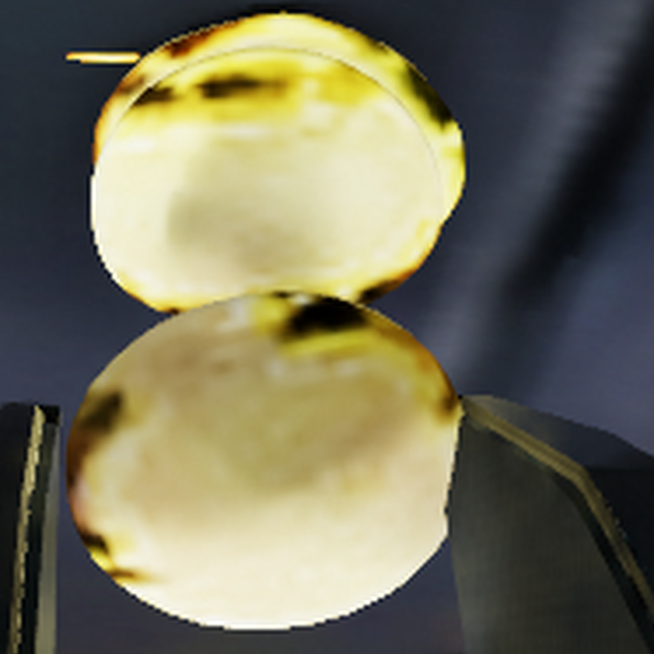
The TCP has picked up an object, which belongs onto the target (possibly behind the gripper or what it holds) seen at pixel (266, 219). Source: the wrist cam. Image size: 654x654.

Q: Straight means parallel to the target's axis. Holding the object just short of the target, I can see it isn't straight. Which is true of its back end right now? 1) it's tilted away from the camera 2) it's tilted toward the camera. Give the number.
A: 2
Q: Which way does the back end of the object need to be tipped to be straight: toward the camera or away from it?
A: The back end needs to be tipped away from the camera.
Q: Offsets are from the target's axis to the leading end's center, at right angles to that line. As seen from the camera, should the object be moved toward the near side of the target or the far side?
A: near
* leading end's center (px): (271, 462)
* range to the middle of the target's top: 12.4 cm
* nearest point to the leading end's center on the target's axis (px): (273, 412)
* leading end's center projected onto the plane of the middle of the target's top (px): (265, 268)
